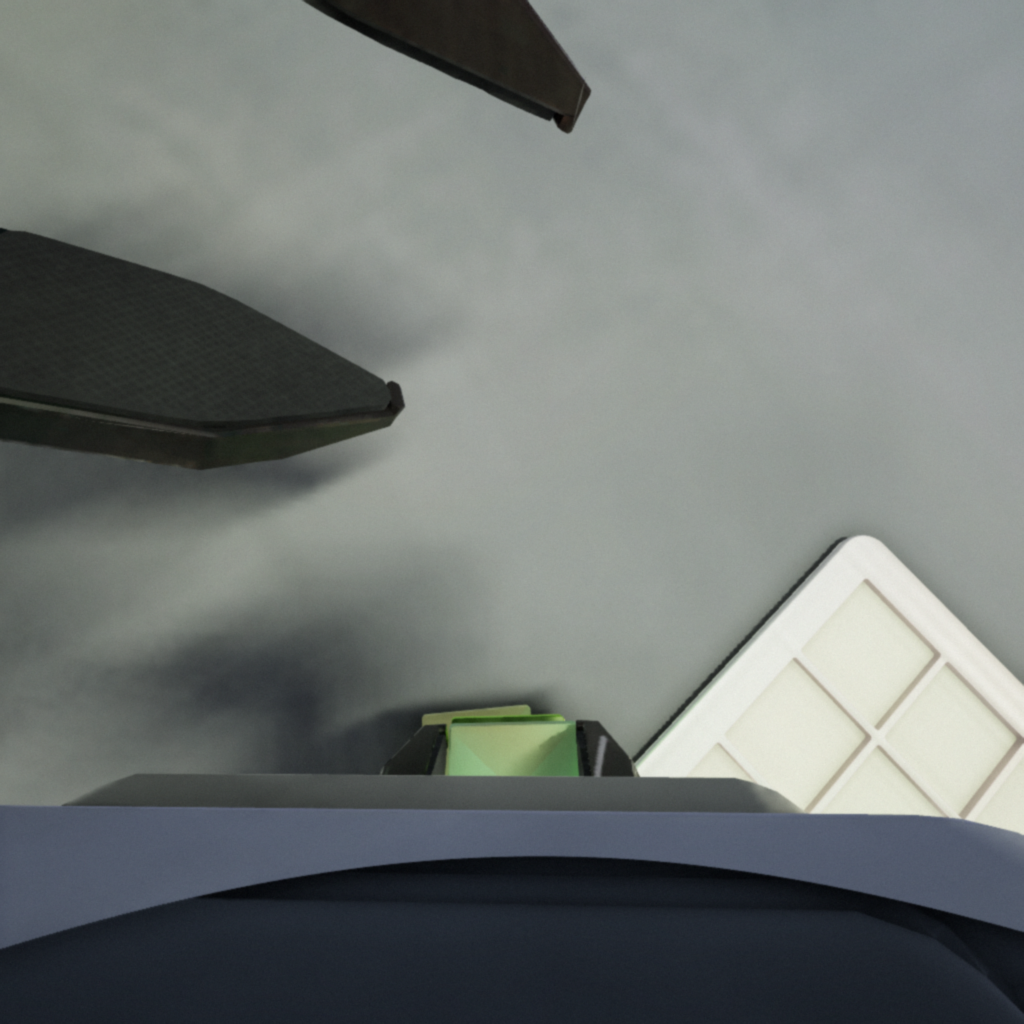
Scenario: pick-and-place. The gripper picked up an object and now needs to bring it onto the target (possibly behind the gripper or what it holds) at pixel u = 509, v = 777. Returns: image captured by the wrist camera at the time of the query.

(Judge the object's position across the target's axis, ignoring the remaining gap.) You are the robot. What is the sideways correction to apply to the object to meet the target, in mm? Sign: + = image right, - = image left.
+1 mm

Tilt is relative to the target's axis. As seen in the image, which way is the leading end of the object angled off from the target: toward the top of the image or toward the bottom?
top

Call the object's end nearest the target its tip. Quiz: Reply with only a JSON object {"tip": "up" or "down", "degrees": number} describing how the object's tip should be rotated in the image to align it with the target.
{"tip": "down", "degrees": 6}

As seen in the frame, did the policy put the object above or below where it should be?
Above

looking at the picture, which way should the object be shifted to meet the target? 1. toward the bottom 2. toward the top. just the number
1

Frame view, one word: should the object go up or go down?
down
